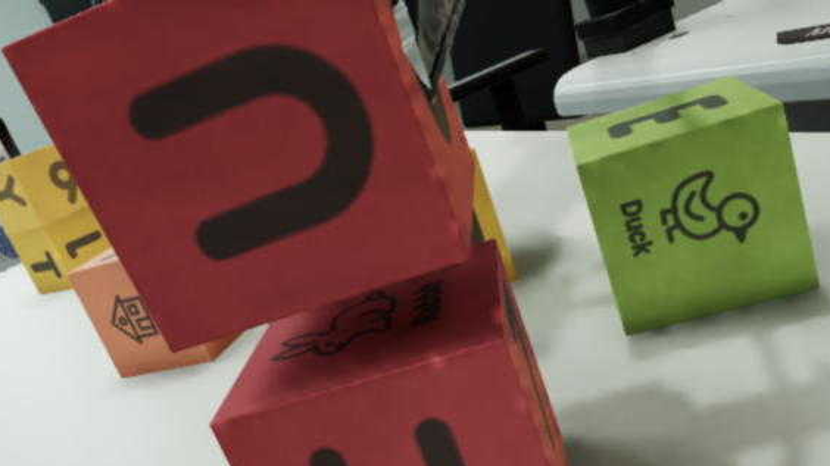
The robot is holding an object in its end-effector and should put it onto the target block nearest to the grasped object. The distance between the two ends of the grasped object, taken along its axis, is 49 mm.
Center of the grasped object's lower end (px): [342, 247]
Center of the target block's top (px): [370, 318]
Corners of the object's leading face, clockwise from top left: [257, 239], [475, 164], [471, 260], [171, 355]
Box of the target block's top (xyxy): [205, 236, 506, 425]
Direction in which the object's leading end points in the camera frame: [0.35, 0.87, 0.34]
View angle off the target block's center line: 70°
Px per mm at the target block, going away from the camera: 1.8
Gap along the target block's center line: 1.44 cm
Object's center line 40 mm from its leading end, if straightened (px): [253, 25]
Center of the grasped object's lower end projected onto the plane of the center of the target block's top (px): [371, 318]

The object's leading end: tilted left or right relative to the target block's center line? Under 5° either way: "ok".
ok

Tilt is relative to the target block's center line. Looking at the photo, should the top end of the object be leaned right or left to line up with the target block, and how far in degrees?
Right, 2°

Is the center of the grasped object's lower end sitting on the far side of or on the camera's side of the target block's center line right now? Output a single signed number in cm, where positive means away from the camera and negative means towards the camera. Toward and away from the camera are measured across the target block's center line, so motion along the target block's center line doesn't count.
-0.03

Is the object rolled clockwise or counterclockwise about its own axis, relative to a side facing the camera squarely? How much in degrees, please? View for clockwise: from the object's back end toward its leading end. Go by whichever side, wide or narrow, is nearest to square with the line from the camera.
Clockwise, 18°

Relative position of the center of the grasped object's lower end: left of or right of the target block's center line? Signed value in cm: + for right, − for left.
+0.01

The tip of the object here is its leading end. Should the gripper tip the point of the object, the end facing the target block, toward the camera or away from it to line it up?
Toward the camera

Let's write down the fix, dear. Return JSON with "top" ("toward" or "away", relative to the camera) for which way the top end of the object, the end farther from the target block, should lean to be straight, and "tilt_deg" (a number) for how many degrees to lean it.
{"top": "away", "tilt_deg": 3}

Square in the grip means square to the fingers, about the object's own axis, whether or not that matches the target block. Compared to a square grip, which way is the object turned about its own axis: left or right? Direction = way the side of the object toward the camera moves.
Left

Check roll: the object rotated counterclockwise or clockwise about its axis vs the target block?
Clockwise
